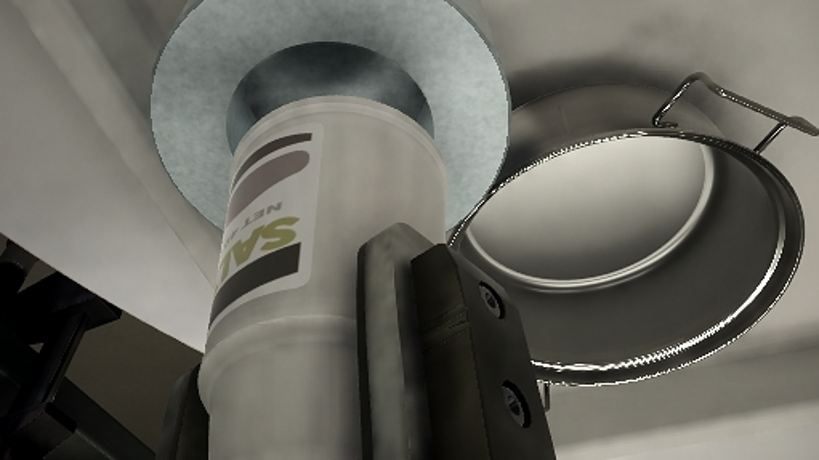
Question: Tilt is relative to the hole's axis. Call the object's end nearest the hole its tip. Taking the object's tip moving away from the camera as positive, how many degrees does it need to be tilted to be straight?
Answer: 2°
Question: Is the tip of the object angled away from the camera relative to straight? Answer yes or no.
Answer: no
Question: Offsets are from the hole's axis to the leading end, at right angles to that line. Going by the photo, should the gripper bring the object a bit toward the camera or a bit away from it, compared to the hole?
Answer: A bit toward the camera, 3 mm.
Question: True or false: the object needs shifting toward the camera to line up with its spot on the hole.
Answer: True
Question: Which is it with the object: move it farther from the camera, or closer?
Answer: Move it closer to the camera, 3 mm.
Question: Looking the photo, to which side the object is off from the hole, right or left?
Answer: Right
